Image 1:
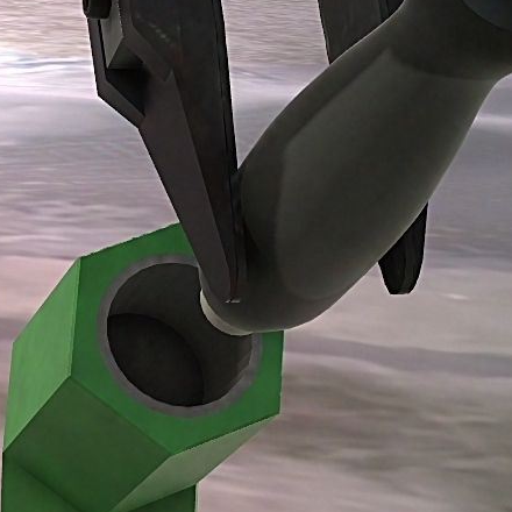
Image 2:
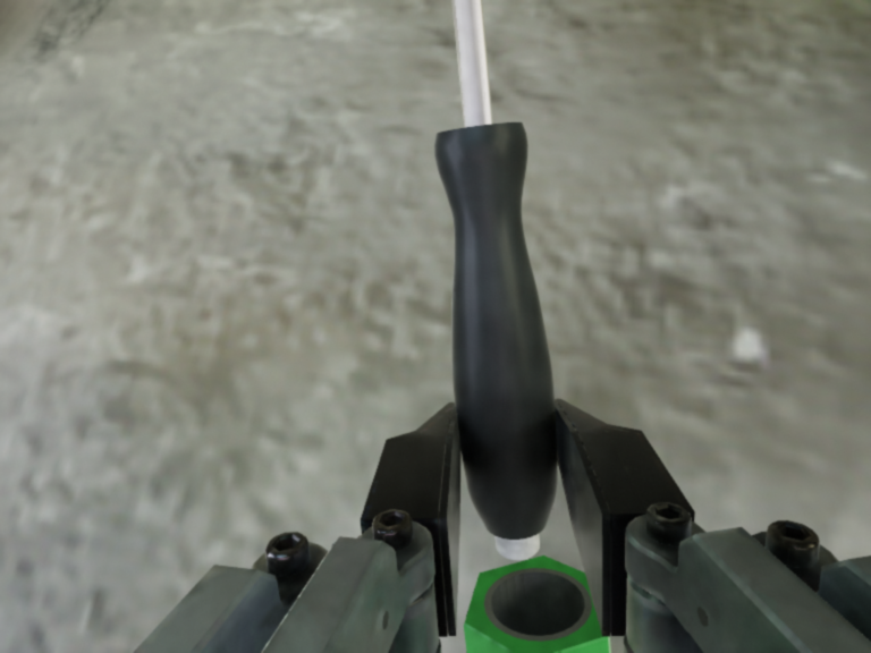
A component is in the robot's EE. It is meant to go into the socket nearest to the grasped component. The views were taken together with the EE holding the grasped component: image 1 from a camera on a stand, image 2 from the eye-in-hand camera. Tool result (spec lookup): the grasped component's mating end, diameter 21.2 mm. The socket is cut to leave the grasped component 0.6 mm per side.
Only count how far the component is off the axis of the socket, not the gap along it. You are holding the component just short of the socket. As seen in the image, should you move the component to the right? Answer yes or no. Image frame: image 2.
Yes
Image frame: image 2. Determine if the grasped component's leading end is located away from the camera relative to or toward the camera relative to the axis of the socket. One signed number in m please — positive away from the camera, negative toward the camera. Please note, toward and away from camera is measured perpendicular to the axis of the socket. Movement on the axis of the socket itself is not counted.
+0.0003
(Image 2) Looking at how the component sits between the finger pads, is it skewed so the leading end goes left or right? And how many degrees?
right, 3°
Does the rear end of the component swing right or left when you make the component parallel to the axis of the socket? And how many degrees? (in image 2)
0°
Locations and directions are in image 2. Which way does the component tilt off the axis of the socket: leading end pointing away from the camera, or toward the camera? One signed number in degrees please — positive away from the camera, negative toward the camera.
+3
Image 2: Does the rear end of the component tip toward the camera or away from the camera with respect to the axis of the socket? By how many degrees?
toward, 3°
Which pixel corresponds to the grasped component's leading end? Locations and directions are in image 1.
[233, 303]
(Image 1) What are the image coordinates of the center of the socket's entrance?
[180, 334]
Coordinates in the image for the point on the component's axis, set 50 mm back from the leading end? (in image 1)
[360, 150]
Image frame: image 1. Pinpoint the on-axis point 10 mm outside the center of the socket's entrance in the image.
[201, 311]
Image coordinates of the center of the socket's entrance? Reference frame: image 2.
[537, 601]
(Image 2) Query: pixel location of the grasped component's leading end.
[518, 547]
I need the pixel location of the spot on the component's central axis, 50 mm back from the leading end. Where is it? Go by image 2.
[499, 349]
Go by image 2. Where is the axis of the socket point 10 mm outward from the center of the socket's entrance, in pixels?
[533, 565]
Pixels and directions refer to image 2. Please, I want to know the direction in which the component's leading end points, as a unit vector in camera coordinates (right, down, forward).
[0.12, 0.96, 0.26]
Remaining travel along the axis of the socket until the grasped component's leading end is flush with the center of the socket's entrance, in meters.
0.0147 m
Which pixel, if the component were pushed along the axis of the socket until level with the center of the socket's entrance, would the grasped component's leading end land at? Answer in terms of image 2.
[523, 601]
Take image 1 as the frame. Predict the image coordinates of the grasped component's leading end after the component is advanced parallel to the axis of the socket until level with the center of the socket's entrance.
[201, 336]
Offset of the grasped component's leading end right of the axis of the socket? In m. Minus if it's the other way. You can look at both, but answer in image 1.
+0.0034
